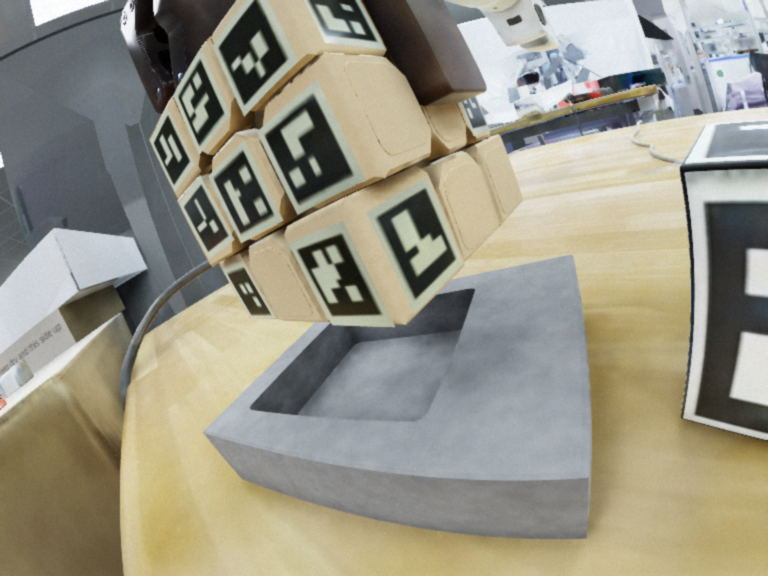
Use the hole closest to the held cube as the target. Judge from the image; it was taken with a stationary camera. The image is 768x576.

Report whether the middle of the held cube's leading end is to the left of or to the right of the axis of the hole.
Right
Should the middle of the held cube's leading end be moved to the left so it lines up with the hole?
Yes
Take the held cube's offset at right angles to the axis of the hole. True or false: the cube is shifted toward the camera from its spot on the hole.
True
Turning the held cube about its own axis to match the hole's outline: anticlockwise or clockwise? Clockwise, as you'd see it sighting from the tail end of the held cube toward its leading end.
Anticlockwise
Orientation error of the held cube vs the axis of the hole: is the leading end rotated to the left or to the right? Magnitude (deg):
0.9° right
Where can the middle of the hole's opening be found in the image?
(367, 347)
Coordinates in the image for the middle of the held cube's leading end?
(386, 261)
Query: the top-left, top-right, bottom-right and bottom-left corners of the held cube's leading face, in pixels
(247, 322), (378, 234), (531, 200), (407, 332)
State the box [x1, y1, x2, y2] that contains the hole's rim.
[245, 285, 481, 421]
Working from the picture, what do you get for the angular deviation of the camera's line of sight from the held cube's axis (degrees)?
75.7
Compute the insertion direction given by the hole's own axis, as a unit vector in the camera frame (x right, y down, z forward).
[0.38, 0.87, 0.30]
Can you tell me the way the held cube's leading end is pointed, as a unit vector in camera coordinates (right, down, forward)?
[0.39, 0.87, 0.31]
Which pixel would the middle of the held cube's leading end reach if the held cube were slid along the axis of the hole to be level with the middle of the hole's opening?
(423, 347)
